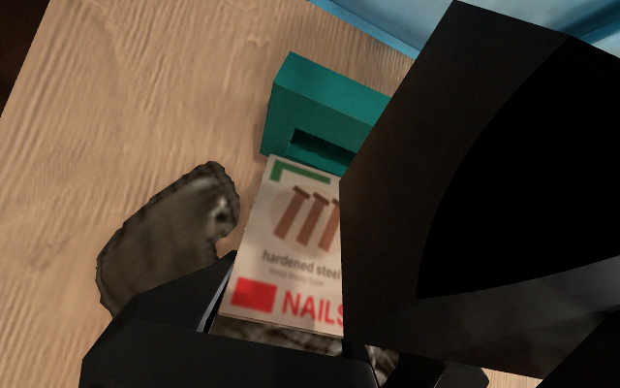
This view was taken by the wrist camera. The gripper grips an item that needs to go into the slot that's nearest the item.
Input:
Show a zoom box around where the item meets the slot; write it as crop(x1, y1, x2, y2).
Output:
crop(180, 88, 480, 388)
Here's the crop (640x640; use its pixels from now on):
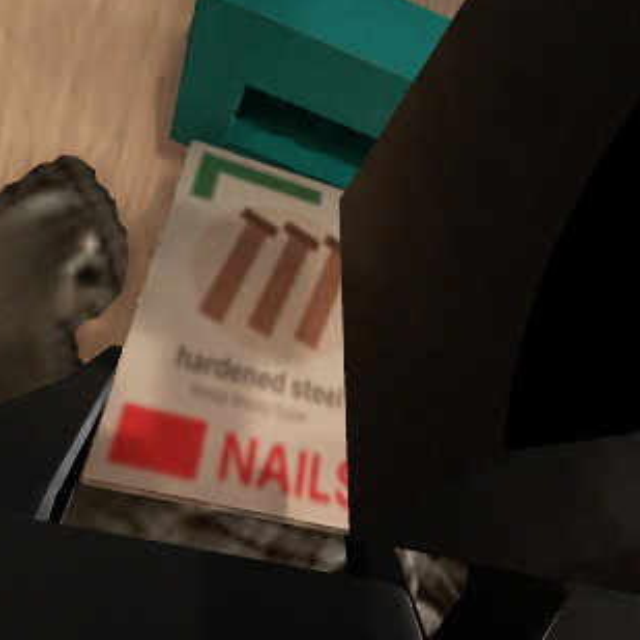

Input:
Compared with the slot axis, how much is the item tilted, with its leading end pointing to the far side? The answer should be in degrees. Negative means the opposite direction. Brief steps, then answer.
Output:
Leading end at [284, 193]
50 mm back along its center line: [257, 340]
If it were straight, that would be at [241, 336]
The difference has a component of 0.6 px to the far side
At about 1.24 px/mm, that's 0.6 / 1.24 = 0.5 mm
Its back end leans asin(0.5 / 50) = 1° that way, so its leading end points to the near side
Answer: -1

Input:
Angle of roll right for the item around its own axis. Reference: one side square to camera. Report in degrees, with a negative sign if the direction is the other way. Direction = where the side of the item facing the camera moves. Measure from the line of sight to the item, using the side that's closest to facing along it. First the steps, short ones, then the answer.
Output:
Across its leading end, its midline runs from [183, 161] to [376, 224]
Square to the camera, that would run from [182, 175] to [385, 212]
So it's rolled about 13° right
Answer: 13

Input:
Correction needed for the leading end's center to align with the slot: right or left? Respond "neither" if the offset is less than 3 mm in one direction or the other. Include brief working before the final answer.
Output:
Leading end at [284, 193], slot at [338, 156]
Gap along the axis ≈ 6.9 mm
Pushed straight in, it lands at [288, 177]
Its miss has a component of 42.1 px left
Scale that way ≈ 3.14 px/mm
Offset = 42.1 / 3.14 = 13.4 mm
Answer: right

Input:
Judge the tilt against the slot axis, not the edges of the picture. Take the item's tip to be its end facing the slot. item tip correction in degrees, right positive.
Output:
5

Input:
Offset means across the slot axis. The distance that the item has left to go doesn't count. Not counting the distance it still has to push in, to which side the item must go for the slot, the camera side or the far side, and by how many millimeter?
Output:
To the camera side, 16.7 mm.

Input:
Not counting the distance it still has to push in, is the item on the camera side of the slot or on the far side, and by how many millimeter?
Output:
On the far side, 16.7 mm.
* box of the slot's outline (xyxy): [224, 83, 461, 216]
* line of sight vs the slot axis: 49°
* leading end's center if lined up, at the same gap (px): [334, 173]
